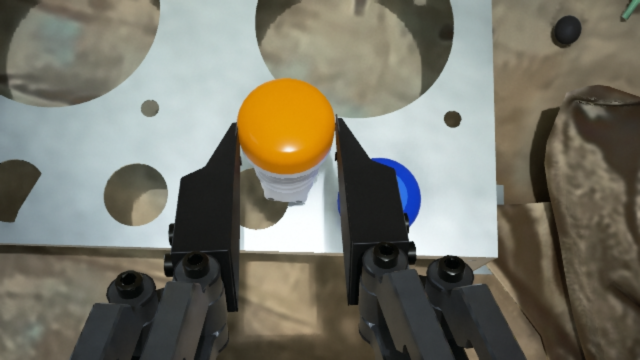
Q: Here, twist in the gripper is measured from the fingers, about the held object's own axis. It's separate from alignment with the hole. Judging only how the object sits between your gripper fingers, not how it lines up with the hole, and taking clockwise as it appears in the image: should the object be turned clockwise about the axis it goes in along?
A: No

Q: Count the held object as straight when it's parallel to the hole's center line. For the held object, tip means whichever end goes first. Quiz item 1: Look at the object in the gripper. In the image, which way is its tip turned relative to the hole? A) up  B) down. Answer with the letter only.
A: B

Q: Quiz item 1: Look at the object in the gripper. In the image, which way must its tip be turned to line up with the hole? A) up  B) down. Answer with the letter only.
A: A

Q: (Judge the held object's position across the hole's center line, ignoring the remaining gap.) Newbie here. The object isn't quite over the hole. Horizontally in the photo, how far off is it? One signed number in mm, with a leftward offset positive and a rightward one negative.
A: -10 mm

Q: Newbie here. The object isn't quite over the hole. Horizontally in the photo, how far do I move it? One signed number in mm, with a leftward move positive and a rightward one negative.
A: +10 mm

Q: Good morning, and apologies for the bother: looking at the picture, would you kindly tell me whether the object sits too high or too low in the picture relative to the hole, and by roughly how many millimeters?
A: Too high, by 3 mm
